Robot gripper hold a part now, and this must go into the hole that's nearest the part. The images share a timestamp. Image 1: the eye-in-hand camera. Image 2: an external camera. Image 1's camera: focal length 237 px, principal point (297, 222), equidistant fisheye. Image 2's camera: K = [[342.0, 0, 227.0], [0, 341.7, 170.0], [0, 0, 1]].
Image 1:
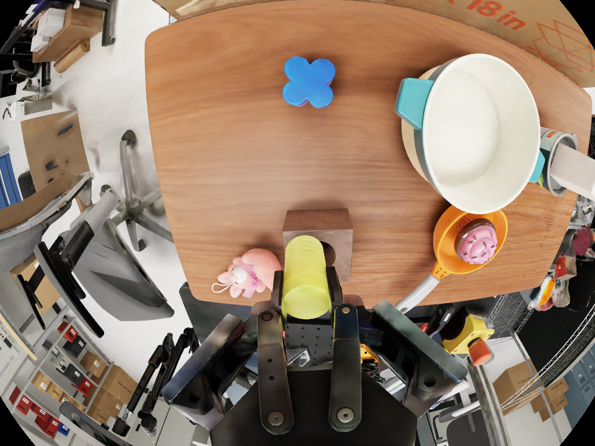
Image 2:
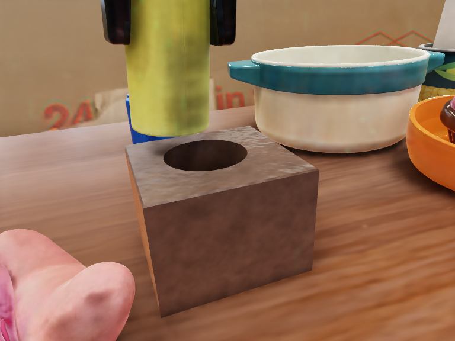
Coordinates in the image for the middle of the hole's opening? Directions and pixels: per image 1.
(317, 256)
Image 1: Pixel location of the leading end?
(304, 251)
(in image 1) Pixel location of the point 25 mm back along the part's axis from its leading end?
(305, 270)
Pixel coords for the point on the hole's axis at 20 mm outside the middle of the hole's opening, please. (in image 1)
(317, 271)
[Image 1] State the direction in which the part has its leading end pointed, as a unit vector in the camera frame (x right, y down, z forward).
[0.00, -0.46, 0.89]
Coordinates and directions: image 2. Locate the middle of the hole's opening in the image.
(205, 153)
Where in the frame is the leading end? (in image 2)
(170, 125)
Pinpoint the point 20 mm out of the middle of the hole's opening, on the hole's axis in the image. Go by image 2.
(201, 101)
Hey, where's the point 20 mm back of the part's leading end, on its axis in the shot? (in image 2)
(168, 73)
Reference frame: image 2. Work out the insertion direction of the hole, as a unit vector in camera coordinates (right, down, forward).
[0.05, 0.91, 0.41]
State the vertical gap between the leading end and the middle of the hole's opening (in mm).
9
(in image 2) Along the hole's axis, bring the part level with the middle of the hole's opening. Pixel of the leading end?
(173, 148)
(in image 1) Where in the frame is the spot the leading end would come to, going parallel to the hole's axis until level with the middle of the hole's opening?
(305, 244)
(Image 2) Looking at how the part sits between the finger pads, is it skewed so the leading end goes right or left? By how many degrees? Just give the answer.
0°
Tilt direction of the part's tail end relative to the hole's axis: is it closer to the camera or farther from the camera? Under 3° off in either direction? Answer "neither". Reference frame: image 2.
neither
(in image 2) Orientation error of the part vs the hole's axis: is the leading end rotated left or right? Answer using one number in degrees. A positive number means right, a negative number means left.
-4
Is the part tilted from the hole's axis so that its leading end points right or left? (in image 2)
Left
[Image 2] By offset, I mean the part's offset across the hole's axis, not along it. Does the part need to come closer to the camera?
Yes.
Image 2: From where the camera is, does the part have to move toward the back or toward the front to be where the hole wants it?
front
